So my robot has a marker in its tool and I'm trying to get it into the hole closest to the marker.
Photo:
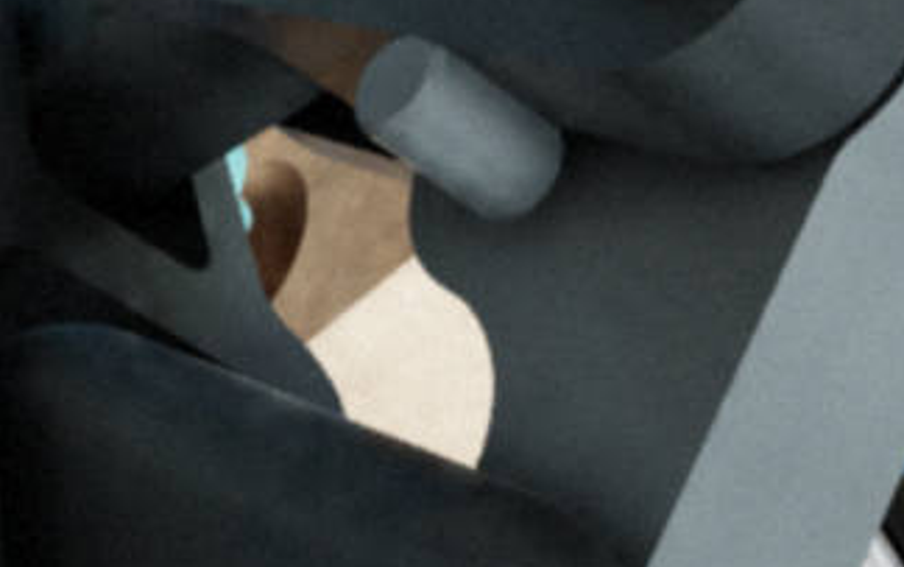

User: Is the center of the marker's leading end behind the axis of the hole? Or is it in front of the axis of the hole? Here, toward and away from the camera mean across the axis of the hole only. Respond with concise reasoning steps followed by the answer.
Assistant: Leading end at [246, 227], hole at [233, 255]
Gap along the axis ≈ 1.3 mm
Pushed straight in, it lands at [256, 233]
Its miss has a component of 8.9 px toward the viewer
Scale that way ≈ 4.96 px/mm
Offset = 8.9 / 4.96 = 1.8 mm
So: in front
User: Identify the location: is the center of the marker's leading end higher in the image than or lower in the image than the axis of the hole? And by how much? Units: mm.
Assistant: higher, 3.1 mm
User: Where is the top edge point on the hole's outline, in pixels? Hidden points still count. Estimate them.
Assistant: [289, 161]
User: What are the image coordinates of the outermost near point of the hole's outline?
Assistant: [281, 287]
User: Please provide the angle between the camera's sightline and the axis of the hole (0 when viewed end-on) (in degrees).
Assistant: 61°
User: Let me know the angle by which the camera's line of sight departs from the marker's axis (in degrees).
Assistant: 59°
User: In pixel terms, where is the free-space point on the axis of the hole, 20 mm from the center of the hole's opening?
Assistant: [78, 155]
